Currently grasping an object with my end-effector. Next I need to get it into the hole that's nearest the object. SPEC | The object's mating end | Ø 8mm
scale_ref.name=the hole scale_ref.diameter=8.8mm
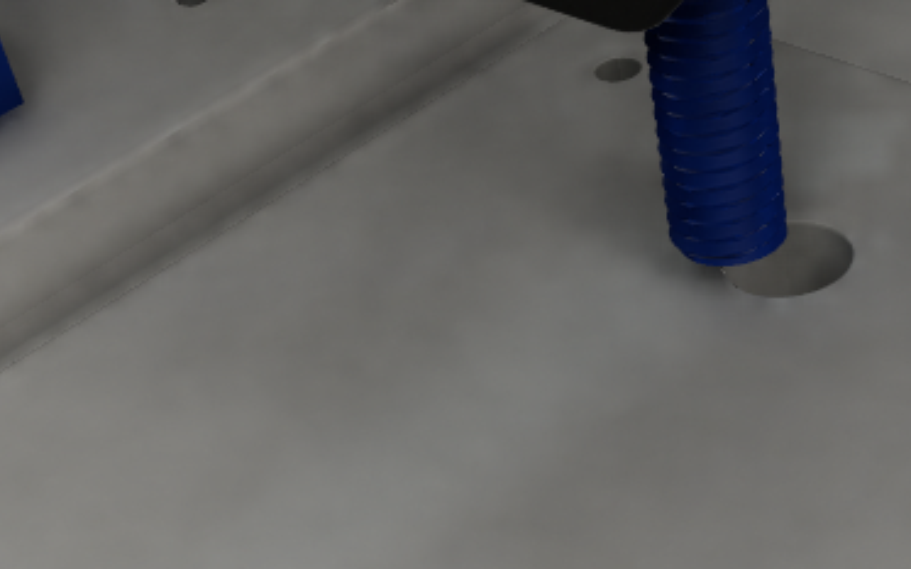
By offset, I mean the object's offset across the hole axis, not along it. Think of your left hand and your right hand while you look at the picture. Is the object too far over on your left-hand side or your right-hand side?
It's too far over on the left-hand side.
